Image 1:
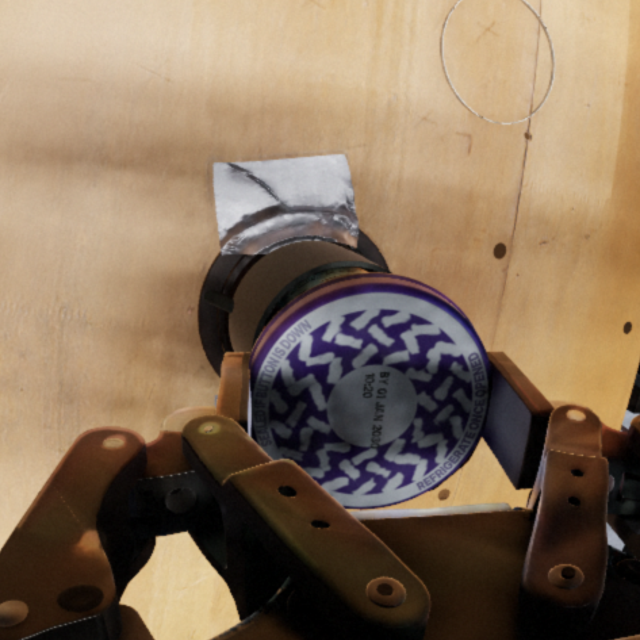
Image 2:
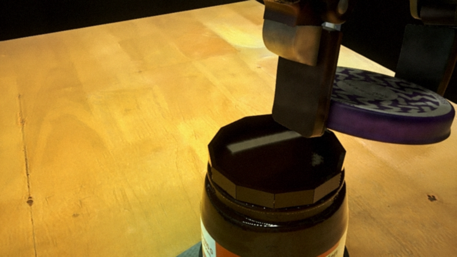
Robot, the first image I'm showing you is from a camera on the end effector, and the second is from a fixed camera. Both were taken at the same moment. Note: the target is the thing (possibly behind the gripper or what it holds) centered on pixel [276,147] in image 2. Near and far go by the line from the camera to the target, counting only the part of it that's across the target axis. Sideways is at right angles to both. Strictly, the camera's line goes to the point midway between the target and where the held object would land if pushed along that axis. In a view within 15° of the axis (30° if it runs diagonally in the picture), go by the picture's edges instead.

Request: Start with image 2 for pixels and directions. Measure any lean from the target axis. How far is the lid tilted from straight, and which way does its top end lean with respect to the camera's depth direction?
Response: 12 degrees, top end away from the camera
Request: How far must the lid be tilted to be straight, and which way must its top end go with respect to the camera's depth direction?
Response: 12 degrees, top end toward the camera
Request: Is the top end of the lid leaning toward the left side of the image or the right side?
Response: Right side
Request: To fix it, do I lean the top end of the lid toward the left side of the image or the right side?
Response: Left side
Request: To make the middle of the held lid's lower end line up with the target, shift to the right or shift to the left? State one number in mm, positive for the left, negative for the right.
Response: 33.4
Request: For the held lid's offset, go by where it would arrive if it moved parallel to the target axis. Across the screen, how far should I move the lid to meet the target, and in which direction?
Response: 33.4 mm to the left
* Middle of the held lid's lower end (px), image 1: (367, 392)
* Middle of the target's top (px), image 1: (414, 420)
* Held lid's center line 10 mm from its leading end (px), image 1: (373, 409)
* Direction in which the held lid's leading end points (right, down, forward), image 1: [0.01, -0.31, 0.95]
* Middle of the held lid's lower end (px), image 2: (361, 109)
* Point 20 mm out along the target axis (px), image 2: (277, 108)
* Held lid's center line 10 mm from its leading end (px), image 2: (367, 86)
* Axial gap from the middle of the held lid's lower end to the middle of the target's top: 20.5 mm
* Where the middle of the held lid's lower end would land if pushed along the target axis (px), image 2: (354, 151)
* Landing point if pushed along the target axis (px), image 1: (342, 367)
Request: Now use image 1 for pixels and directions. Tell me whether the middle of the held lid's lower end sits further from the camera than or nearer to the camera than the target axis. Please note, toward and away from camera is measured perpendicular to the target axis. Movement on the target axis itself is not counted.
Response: Nearer
